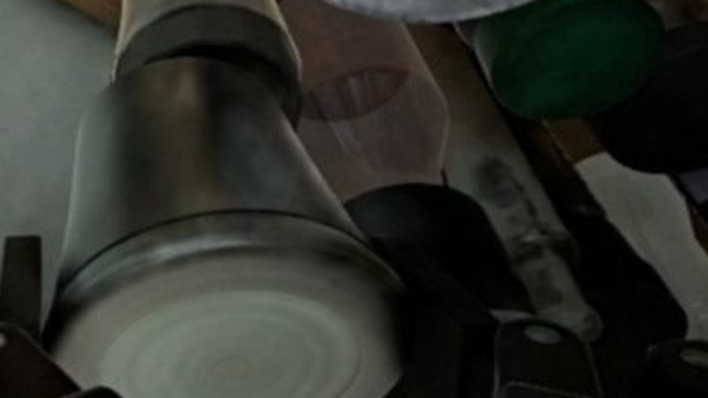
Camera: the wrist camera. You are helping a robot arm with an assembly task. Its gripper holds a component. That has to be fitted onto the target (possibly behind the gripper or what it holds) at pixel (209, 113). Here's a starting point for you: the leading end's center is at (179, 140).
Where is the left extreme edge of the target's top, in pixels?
(118, 121)
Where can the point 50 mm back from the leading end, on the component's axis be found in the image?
(217, 319)
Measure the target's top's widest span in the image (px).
183 px
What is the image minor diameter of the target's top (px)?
138 px
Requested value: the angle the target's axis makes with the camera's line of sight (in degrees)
40 degrees
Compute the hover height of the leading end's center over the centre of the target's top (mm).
8.4 mm
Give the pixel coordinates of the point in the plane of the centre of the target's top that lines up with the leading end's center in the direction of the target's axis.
(177, 117)
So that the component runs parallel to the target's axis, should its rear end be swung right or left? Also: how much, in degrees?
left, 5 degrees
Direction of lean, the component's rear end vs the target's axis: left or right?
right
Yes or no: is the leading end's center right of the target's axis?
no
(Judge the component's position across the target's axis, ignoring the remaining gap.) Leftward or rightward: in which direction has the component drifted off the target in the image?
Leftward
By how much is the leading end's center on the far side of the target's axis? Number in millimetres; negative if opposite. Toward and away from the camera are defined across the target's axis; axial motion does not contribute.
0.2
